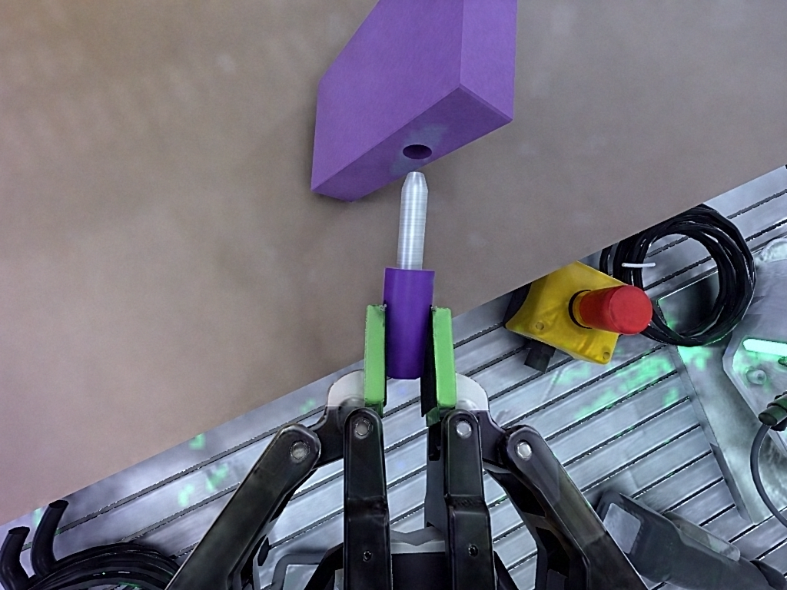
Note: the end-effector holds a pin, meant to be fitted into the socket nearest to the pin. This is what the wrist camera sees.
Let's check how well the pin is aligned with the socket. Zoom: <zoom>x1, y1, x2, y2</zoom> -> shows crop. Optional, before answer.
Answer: <zoom>350, 100, 500, 250</zoom>
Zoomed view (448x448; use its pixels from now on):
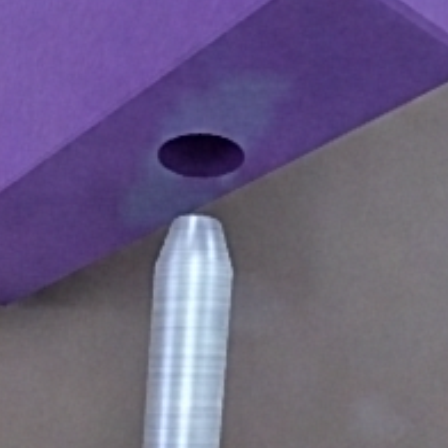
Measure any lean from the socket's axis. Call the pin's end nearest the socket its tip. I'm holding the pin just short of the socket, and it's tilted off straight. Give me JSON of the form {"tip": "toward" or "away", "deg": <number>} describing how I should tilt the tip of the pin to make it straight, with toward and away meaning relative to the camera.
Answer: {"tip": "away", "deg": 10}
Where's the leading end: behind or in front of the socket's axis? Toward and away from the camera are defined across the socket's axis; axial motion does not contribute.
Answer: behind
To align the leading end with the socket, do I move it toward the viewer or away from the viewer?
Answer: toward
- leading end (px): (197, 220)
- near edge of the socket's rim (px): (202, 133)
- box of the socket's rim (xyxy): [157, 133, 244, 177]
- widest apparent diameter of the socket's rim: 87 px
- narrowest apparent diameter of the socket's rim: 44 px
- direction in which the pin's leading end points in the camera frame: [0.07, -0.99, -0.11]
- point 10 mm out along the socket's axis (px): (196, 234)
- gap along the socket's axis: 7.1 mm
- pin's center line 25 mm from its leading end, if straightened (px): (186, 414)
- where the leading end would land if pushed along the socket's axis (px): (200, 166)
